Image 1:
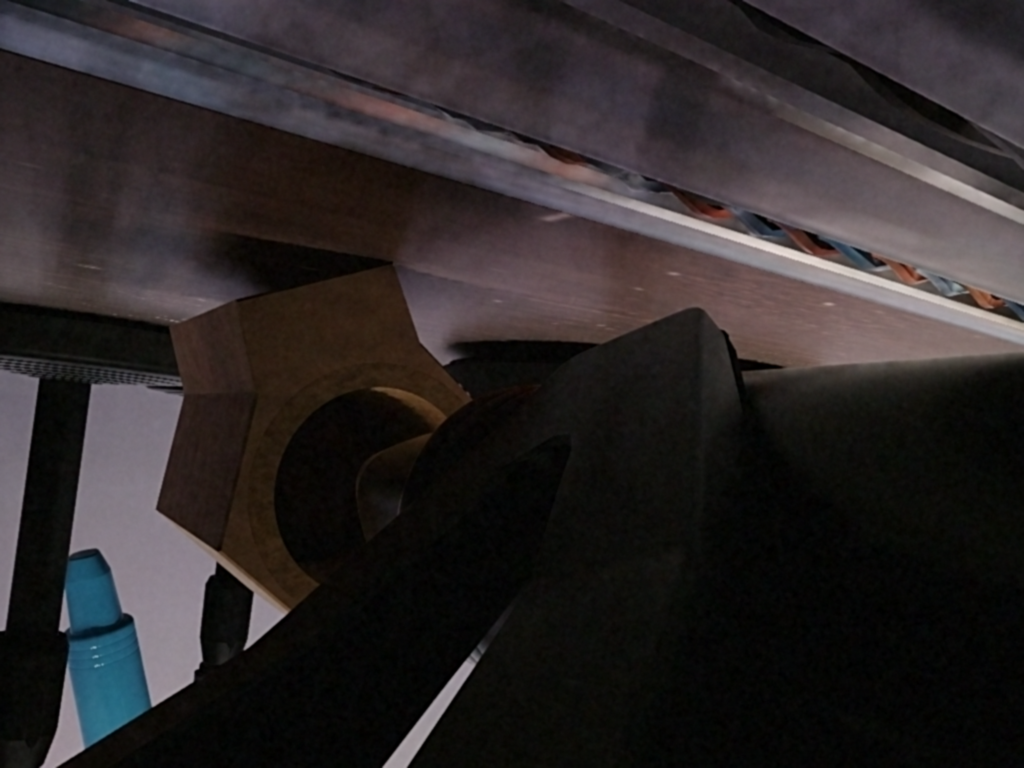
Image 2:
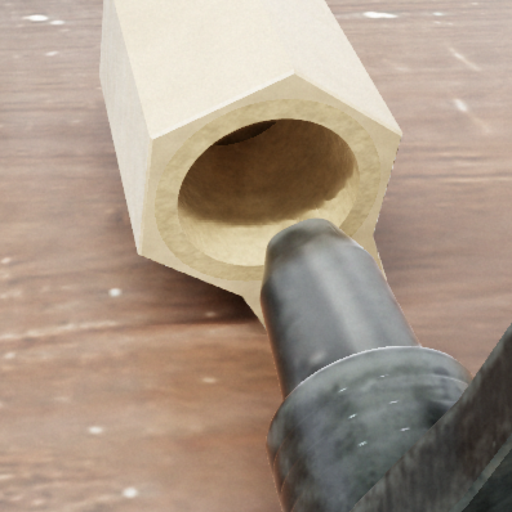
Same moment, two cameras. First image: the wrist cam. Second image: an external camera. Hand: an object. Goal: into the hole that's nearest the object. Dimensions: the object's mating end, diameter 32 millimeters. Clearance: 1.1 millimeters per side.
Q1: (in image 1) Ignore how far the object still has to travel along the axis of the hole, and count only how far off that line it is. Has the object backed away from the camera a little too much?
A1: No
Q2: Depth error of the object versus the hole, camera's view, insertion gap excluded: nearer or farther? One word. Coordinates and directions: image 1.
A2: nearer
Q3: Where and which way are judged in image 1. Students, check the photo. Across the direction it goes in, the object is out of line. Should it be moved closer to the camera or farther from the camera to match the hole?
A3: Farther
